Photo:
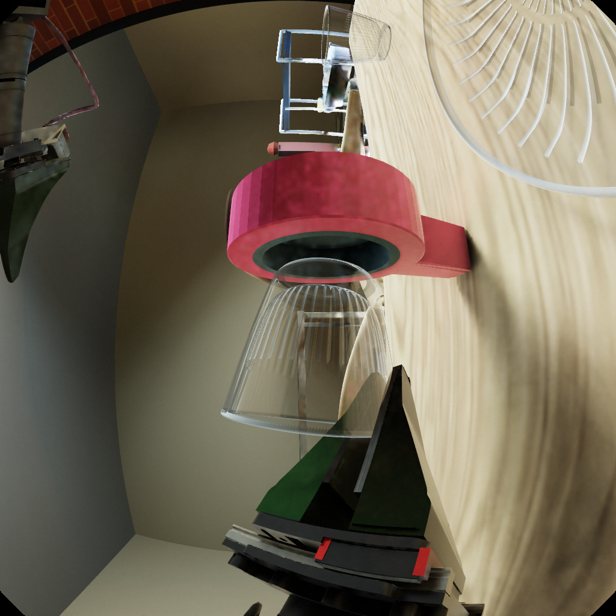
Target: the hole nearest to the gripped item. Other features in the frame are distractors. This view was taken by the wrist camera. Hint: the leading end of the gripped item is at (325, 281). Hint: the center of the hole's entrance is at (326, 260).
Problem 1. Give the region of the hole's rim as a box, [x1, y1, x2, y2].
[262, 235, 390, 277]
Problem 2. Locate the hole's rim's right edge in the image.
(389, 260)
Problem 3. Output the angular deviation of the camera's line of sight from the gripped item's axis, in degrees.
65
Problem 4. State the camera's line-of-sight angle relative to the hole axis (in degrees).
72
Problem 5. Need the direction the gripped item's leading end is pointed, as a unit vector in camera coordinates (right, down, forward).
[0.11, -0.94, 0.33]
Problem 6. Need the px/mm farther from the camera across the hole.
0.6
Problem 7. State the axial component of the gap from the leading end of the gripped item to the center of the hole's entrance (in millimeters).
7.7
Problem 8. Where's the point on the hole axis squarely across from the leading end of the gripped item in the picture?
(326, 274)
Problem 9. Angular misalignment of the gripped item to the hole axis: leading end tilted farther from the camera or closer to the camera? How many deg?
11 degrees farther
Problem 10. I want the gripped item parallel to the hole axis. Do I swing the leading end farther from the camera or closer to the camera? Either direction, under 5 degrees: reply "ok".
Closer
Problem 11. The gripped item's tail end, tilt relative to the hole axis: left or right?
Left
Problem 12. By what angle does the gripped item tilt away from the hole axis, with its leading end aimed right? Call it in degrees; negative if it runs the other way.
6
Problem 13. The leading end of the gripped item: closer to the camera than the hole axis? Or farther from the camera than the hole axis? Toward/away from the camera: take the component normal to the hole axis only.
Farther
